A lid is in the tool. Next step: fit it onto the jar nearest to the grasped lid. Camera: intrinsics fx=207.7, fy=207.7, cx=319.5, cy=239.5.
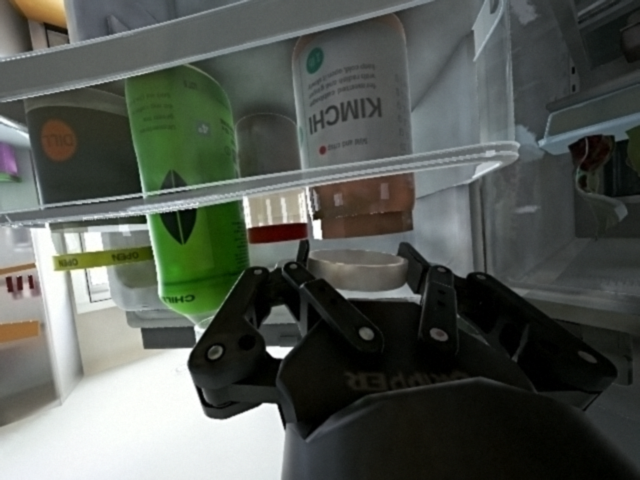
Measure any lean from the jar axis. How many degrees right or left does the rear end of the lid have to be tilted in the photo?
8° right.
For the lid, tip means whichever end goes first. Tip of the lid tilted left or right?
Right
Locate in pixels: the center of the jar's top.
(361, 234)
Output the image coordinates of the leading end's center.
(354, 255)
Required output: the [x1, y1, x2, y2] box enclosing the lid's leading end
[305, 248, 408, 266]
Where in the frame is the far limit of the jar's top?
(360, 232)
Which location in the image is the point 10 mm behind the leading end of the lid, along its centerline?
(354, 268)
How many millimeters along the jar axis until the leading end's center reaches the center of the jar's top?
16 mm
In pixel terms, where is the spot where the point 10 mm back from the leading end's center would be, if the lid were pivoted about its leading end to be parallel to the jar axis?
(355, 268)
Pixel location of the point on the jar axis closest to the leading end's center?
(363, 256)
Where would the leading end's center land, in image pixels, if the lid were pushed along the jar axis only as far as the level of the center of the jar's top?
(352, 234)
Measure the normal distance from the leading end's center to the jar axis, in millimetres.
9
